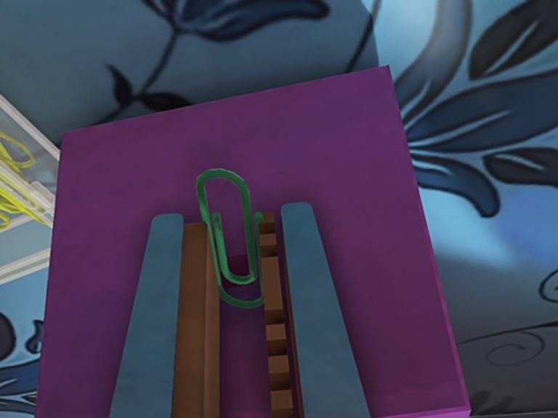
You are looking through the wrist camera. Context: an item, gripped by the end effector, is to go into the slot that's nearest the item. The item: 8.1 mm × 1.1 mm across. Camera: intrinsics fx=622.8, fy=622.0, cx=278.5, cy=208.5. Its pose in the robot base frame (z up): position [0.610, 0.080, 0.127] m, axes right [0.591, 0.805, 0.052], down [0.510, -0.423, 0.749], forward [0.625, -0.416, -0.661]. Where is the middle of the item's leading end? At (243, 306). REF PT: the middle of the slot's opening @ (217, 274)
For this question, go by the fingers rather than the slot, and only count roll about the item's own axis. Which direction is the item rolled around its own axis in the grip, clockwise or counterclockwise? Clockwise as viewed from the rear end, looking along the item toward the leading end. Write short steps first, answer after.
Across its leading end, its midline runs from (224, 303) to (262, 309)
Square in the fingers, that would run from (224, 308) to (263, 304)
So it's rolled about 15° clockwise
Final answer: clockwise

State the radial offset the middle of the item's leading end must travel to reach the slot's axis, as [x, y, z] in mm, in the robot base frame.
[-2.9, -3.2, -6.4]

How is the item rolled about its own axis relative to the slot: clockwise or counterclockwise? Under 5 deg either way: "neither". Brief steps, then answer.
Across its leading end, its midline runs from (224, 303) to (262, 309)
Matched to the slot, that would run from (224, 308) to (263, 305)
So it's rolled about 14° clockwise
Final answer: clockwise

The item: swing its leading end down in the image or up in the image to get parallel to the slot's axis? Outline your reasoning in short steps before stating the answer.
Leading end at (243, 306)
20 mm back along its center line: (232, 221)
If it were straight, that would be at (203, 253)
The difference has a component of 31.8 px up in the image
At about 7.15 px/mm, that's 31.8 / 7.15 = 4.4 mm
Its rear end leans asin(4.4 / 20) = 13° that way, so its leading end points down in the image
Final answer: up

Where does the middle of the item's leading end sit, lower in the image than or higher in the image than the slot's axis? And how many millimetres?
6.1 mm lower

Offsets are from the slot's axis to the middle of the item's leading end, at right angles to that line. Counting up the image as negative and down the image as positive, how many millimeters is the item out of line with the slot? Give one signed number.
+6.1 mm

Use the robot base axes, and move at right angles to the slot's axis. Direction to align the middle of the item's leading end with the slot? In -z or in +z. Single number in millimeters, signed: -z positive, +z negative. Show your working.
Move right ≈ -4.8 mm, along [0.42, 0.90, 0.10]
Move down in the image ≈ -6.1 mm, along [0.15, -0.17, 0.97]
z: -4.8 × 0.1 + -6.1 × 0.97 = -6.4 mm
Final answer: 6.4

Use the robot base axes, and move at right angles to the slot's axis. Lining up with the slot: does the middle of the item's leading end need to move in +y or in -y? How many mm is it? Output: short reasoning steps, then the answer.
Move right ≈ -4.8 mm, along [0.42, 0.90, 0.10]
Move down in the image ≈ -6.1 mm, along [0.15, -0.17, 0.97]
y: -4.8 × 0.9 + -6.1 × -0.17 = -3.3 mm
Final answer: 3.3 mm -y

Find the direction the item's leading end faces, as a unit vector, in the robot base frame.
[0.82, -0.57, 0.00]

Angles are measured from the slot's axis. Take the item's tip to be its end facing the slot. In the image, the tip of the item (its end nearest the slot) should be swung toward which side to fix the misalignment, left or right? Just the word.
right

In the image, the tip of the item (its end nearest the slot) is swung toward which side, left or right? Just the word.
left

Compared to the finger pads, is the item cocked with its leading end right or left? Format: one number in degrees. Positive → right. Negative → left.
-1

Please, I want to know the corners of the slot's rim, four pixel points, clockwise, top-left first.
(180, 265), (253, 252), (256, 283), (180, 296)

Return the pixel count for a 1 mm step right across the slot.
6.1

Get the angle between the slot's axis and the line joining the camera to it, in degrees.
28

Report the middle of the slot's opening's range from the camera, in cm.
10.0 cm

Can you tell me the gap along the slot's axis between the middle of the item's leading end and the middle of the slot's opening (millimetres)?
1.1

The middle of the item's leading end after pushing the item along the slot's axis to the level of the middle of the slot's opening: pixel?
(245, 309)
